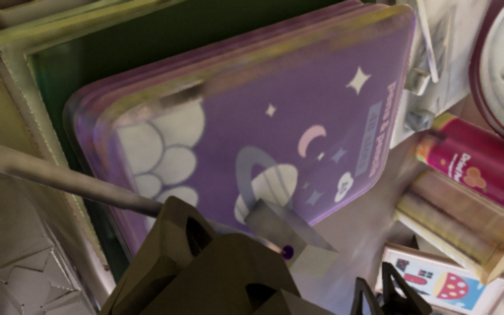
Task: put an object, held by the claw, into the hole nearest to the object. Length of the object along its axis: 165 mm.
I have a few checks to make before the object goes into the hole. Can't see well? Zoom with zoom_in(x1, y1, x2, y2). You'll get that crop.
zoom_in(240, 200, 340, 300)
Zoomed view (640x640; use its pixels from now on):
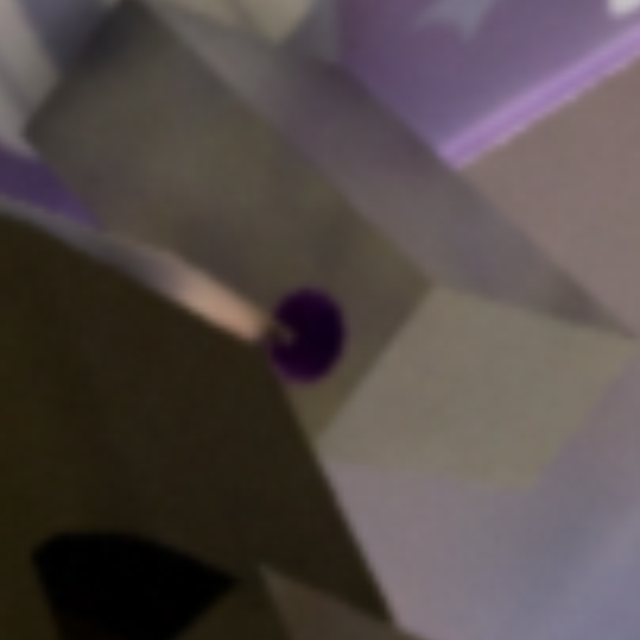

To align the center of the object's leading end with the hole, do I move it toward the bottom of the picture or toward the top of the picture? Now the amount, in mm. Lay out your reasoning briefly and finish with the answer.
Leading end at [290, 336], hole at [305, 335]
Gap along the axis ≈ 2.9 mm
Pushed straight in, it lands at [306, 339]
Its miss has a component of 4.1 px toward the bottom of the picture
Scale that way ≈ 10.48 px/mm
Offset = 4.1 / 10.48 = 0.4 mm
Final answer: up, 0.4 mm

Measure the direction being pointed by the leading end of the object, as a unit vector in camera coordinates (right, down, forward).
[0.61, 0.36, 0.71]

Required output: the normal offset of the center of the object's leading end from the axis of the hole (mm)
0.4 mm

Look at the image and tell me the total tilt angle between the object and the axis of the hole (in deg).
3°
